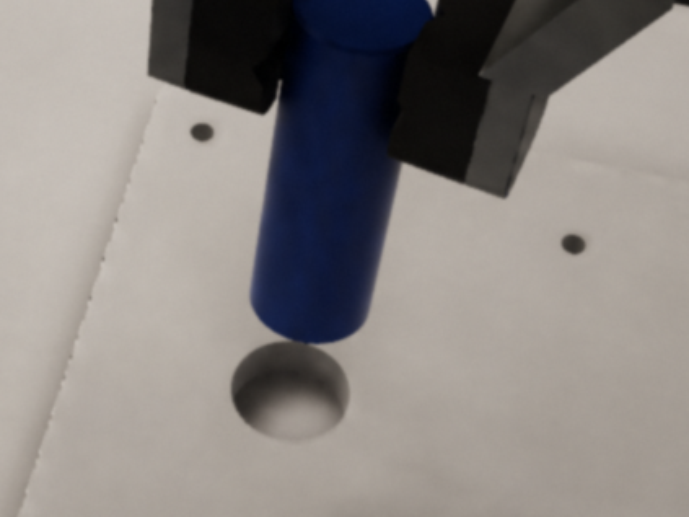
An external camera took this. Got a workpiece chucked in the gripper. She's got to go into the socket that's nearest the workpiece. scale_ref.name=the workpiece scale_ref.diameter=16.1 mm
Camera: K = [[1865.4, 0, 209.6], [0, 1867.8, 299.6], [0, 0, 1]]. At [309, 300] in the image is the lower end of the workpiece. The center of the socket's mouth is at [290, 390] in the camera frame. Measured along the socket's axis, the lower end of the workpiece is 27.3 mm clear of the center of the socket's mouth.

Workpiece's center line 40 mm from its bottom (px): [352, 68]
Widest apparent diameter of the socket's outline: 118 px
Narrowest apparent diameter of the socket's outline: 98 px
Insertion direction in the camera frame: [-0.04, 0.59, 0.81]
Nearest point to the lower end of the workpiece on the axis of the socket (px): [305, 277]
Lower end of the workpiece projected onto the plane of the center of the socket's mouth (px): [294, 412]
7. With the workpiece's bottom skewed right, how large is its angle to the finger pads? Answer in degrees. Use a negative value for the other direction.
0
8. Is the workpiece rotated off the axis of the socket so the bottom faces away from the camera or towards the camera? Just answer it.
Towards
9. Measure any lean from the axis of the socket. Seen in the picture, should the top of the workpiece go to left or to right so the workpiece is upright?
left
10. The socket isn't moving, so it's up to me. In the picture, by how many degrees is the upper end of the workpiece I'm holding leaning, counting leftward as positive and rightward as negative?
-2°
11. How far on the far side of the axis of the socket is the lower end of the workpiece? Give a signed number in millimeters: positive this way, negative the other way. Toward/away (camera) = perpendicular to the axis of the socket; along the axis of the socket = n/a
-3.7
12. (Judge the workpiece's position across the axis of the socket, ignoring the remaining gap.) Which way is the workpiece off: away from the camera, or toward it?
toward
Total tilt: 8 deg
